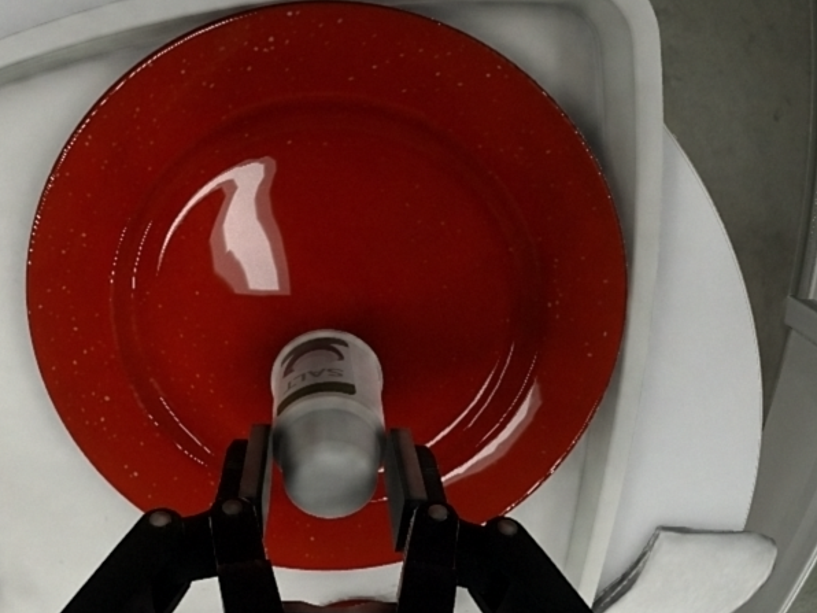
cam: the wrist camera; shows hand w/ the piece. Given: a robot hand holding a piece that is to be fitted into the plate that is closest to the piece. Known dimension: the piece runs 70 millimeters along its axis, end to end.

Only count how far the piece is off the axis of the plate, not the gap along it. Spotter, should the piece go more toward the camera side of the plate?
Yes

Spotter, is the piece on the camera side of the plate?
No

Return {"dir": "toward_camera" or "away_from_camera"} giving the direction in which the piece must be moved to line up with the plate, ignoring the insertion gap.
{"dir": "toward_camera"}
